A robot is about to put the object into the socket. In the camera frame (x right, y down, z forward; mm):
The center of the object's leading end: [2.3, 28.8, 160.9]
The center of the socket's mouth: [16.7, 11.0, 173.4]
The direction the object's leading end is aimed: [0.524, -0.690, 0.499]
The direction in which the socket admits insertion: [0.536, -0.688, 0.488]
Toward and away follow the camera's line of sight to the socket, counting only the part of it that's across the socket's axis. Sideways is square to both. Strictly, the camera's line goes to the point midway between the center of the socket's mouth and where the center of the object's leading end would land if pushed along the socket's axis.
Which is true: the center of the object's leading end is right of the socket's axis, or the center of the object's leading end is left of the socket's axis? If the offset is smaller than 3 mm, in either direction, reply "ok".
ok
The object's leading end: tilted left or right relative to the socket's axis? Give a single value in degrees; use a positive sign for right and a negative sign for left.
-1
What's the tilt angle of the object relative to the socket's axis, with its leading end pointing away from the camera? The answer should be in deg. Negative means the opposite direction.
1
